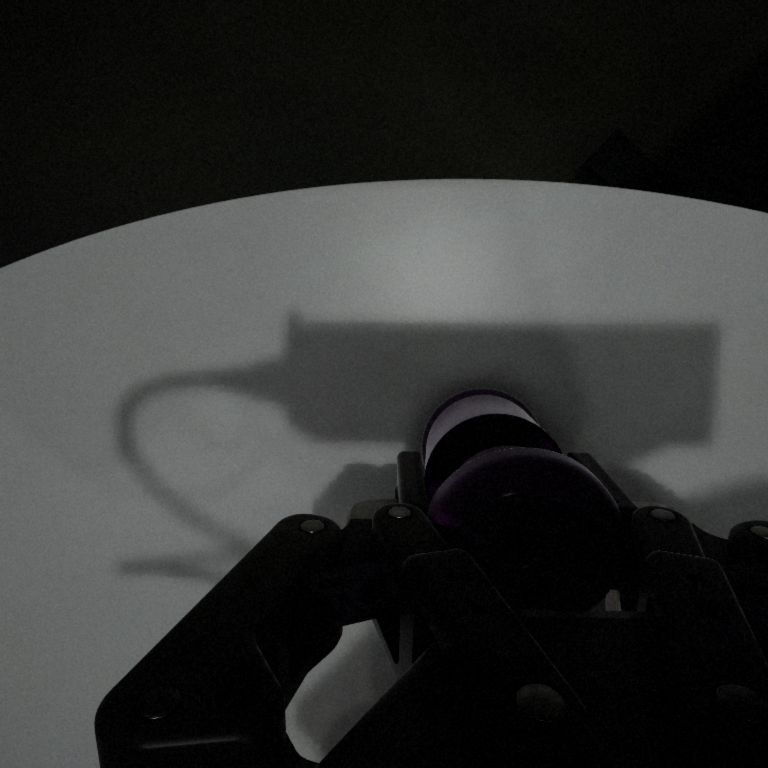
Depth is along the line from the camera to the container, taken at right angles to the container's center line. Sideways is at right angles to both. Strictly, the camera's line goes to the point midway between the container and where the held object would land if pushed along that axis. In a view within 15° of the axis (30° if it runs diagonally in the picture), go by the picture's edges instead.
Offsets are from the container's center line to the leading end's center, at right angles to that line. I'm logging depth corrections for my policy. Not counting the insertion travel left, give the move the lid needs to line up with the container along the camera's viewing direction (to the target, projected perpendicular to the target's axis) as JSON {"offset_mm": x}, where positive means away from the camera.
{"offset_mm": 1.5}
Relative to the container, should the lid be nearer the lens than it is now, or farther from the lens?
Farther
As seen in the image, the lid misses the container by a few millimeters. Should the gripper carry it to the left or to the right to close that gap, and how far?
To the left, 1.1 mm
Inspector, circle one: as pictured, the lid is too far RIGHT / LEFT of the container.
Right
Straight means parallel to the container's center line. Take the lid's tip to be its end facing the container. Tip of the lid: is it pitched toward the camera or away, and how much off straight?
Toward, 14°
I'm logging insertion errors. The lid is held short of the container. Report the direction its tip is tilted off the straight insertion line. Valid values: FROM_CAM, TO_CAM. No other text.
TO_CAM
